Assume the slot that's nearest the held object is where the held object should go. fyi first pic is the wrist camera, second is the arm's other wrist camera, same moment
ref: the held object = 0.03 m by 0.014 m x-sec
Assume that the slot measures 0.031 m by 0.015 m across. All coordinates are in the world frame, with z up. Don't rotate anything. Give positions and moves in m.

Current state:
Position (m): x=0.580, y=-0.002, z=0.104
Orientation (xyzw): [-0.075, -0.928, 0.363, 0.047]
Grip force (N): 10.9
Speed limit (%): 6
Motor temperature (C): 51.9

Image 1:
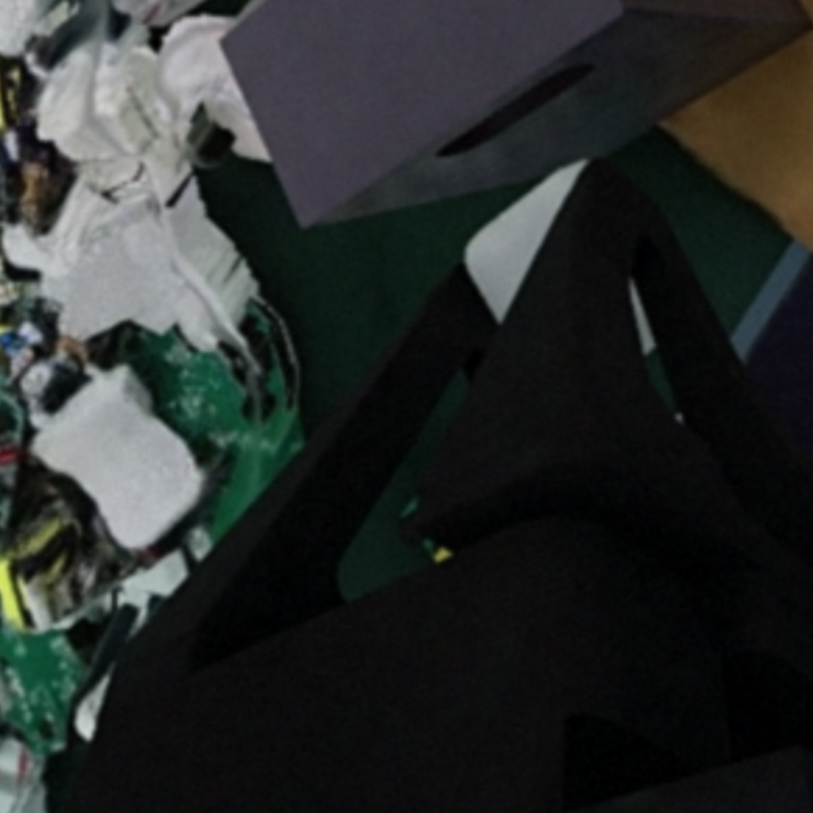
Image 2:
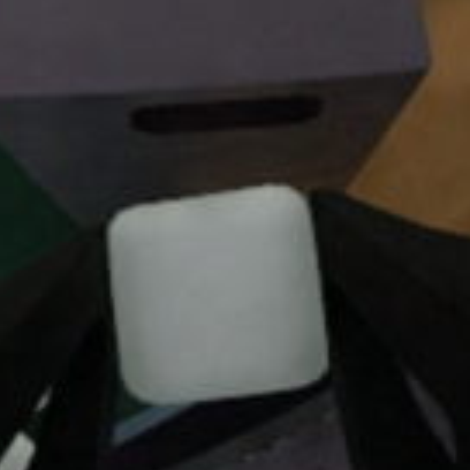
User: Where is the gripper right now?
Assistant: x=0.580, y=-0.002, z=0.104

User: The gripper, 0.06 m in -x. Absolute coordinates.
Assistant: x=0.520, y=-0.002, z=0.104

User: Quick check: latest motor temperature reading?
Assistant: 51.9 C
